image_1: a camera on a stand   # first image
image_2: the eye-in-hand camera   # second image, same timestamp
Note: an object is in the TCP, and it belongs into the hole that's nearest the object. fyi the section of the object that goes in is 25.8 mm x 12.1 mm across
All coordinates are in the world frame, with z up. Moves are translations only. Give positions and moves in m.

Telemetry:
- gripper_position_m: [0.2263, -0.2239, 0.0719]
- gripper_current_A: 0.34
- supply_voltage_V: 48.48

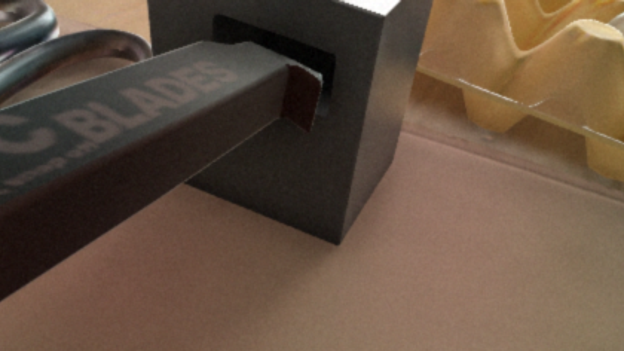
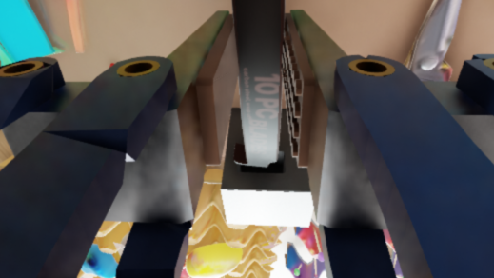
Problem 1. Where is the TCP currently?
[0.2263, -0.2239, 0.0719]
